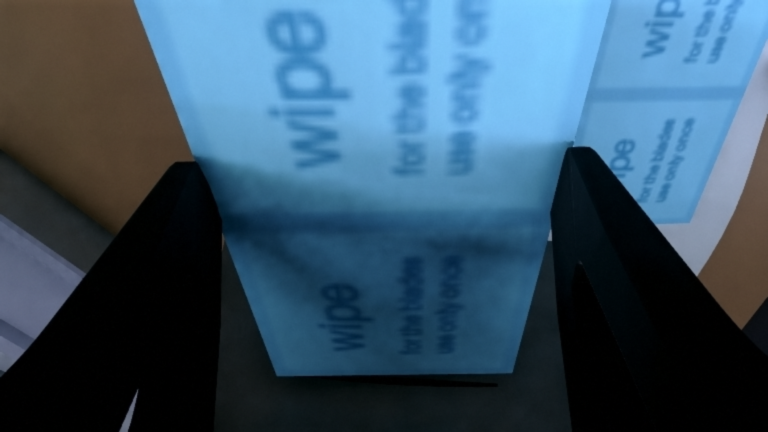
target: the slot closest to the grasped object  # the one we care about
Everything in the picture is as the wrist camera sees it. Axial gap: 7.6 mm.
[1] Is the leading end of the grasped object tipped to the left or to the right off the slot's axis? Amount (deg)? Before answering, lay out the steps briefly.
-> Leading end at (393, 374)
50 mm back along its center line: (385, 230)
If it were straight, that would be at (440, 233)
The difference has a component of 52.5 px to the left
At about 6.39 px/mm, that's 52.5 / 6.39 = 8.2 mm
Its back end leans asin(8.2 / 50) = 9° that way, so its leading end points to the right
Final answer: Right, 9°
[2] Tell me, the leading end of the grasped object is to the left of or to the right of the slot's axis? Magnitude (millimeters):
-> Right, 0.8 mm
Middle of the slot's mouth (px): (388, 380)
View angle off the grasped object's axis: 26°
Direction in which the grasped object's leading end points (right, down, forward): [0.04, 0.64, 0.77]
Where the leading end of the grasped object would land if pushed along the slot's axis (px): (388, 388)
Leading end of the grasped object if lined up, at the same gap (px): (392, 365)
